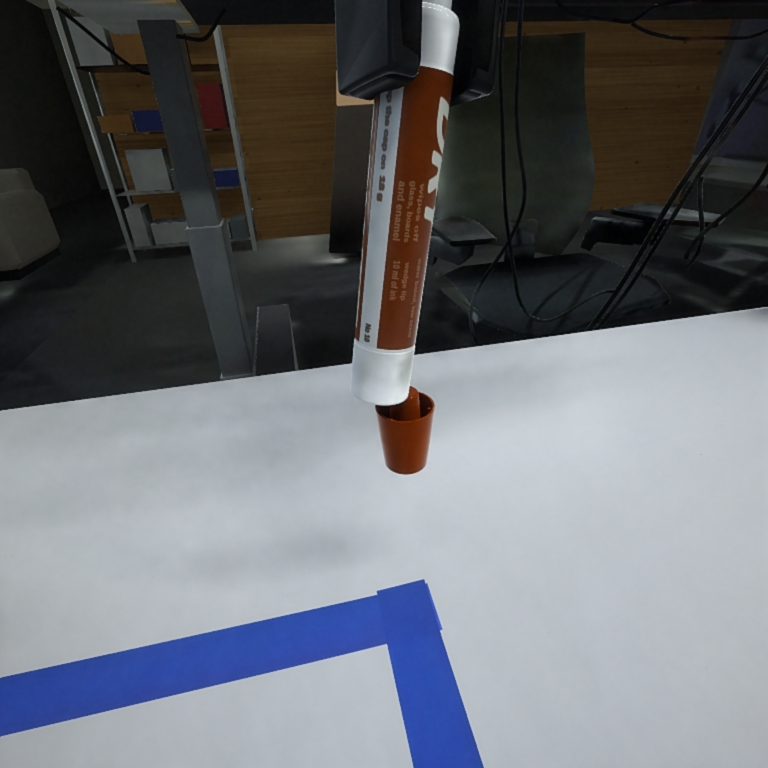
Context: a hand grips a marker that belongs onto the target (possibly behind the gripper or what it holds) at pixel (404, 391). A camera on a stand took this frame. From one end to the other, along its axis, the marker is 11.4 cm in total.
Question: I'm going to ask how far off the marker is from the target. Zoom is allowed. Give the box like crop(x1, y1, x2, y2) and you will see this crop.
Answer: crop(290, 290, 460, 460)
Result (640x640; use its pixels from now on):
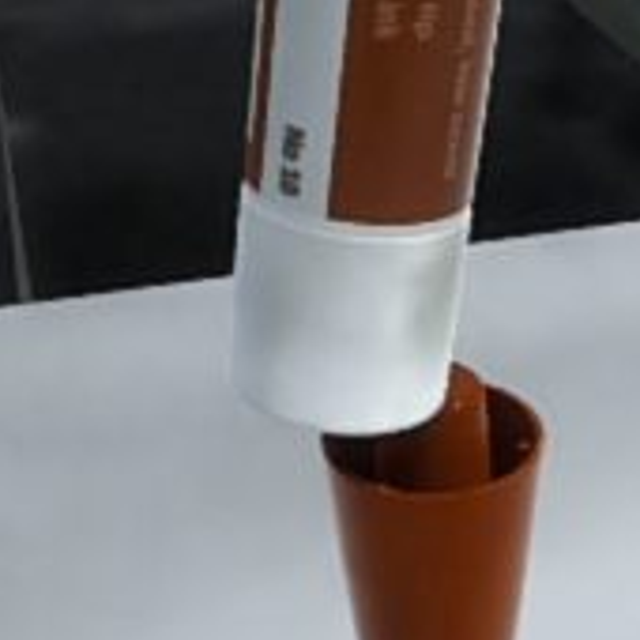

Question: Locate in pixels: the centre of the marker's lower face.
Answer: (335, 383)

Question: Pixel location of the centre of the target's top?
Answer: (431, 381)

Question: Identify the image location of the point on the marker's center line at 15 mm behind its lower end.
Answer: (355, 210)

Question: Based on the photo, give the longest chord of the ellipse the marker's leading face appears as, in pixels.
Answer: 219

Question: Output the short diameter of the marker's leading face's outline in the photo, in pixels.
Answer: 99

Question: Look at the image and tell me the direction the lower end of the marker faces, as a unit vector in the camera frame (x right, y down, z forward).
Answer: [-0.10, 0.89, 0.43]

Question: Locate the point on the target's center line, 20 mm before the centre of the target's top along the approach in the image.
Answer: (427, 161)

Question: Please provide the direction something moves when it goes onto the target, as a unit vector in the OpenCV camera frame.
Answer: [0.04, 0.86, 0.50]

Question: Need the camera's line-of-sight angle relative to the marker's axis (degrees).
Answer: 63

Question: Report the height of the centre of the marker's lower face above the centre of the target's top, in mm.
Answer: 2.6

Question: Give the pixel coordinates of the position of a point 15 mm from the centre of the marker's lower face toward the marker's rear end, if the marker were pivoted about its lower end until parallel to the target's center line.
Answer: (327, 216)

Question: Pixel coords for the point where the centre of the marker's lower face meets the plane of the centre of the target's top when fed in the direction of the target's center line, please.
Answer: (337, 410)

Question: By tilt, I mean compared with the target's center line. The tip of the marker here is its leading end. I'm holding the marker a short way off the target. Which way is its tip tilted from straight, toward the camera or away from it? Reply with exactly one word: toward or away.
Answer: toward

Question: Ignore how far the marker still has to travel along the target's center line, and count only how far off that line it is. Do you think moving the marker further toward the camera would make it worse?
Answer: Yes

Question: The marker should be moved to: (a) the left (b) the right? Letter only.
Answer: b

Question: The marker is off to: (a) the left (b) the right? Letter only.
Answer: a

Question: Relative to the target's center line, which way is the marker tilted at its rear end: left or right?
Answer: Right

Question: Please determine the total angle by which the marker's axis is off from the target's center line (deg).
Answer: 9
